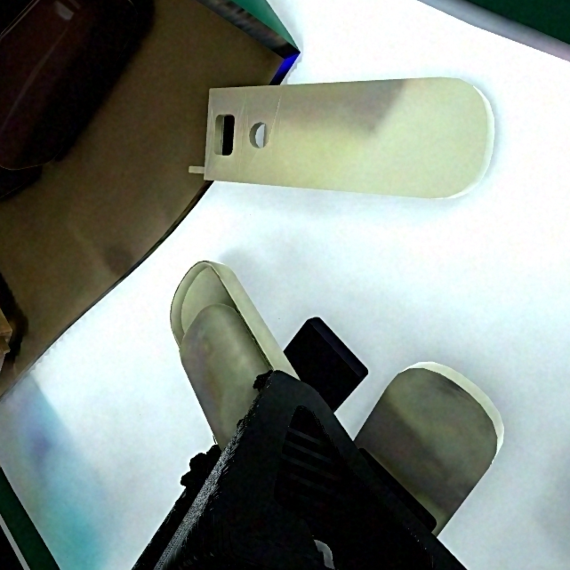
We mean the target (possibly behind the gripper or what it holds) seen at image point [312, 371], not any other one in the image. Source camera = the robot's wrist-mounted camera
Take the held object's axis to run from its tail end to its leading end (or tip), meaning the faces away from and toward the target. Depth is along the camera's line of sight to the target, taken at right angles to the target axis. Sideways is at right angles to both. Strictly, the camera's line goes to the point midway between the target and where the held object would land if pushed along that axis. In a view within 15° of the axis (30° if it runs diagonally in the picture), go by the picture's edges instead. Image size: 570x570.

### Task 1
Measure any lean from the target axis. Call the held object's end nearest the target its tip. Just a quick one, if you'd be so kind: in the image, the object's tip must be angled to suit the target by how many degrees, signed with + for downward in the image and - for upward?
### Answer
-15°

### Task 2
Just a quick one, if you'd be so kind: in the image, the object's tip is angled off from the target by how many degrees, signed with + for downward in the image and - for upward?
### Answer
+15°

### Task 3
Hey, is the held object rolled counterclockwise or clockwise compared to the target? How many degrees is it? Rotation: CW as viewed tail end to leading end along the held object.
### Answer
counterclockwise, 1 degree

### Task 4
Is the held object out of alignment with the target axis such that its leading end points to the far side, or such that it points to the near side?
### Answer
near side

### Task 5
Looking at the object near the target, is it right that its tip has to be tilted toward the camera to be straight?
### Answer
No

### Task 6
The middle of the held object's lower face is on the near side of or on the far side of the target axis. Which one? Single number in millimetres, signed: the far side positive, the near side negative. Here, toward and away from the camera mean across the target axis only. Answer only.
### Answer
8.0
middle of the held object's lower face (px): (260, 395)
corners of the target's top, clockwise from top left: (306, 317), (361, 377), (318, 426), (269, 366)
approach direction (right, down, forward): [0.57, -0.03, 0.82]
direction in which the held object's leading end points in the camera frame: [0.70, 0.17, 0.69]
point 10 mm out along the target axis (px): (296, 379)
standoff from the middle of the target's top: 20.2 mm
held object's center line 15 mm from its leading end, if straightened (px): (229, 410)
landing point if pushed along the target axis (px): (295, 378)
